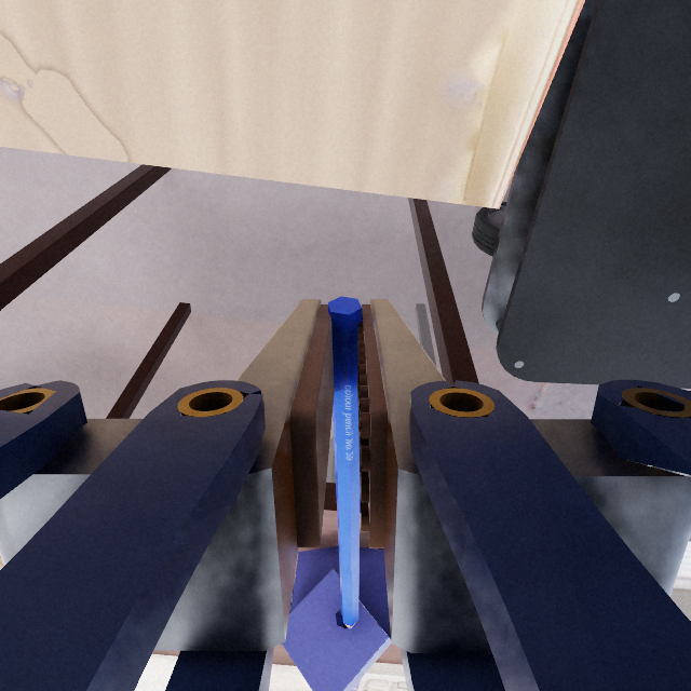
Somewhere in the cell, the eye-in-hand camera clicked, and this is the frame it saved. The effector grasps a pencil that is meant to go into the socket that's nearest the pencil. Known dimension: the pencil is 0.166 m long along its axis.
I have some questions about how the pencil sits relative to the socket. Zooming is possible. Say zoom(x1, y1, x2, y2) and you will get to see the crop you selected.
zoom(290, 581, 400, 691)
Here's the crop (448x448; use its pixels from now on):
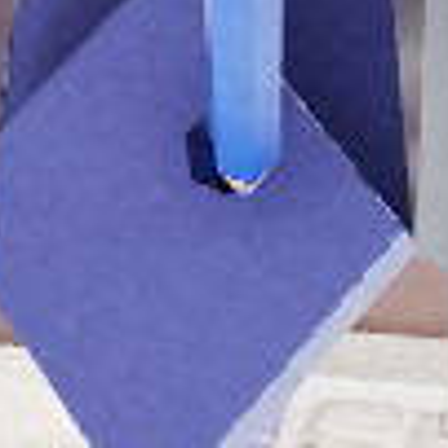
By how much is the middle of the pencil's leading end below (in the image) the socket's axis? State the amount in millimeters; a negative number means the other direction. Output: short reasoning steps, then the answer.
Leading end at (245, 192), socket at (220, 149)
Gap along the axis ≈ 1.2 mm
Pushed straight in, it lands at (247, 193)
Its miss has a component of 44.0 px toward the bottom of the picture
Scale that way ≈ 10.84 px/mm
Offset = 44.0 / 10.84 = 4.1 mm
=> 4.1
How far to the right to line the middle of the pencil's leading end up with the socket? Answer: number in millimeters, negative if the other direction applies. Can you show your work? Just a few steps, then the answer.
Leading end at (245, 192), socket at (220, 149)
Gap along the axis ≈ 1.2 mm
Pushed straight in, it lands at (247, 193)
Its miss has a component of 26.5 px to the right
Scale that way ≈ 9.13 px/mm
Offset = 26.5 / 9.13 = 2.9 mm
=> -2.9
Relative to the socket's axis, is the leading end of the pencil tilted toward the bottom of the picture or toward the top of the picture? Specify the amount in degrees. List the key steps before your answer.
Leading end at (245, 192)
30 mm back along its center line: (243, 68)
If it were straight, that would be at (200, 163)
The difference has a component of 95.9 px toward the top of the picture
At about 12.12 px/mm, that's 95.9 / 12.12 = 7.9 mm
Its rear end leans asin(7.9 / 30) = 15° that way, so its leading end points toward the bottom of the picture
=> down, 15°
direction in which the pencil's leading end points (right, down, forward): [0.01, 0.80, 0.60]
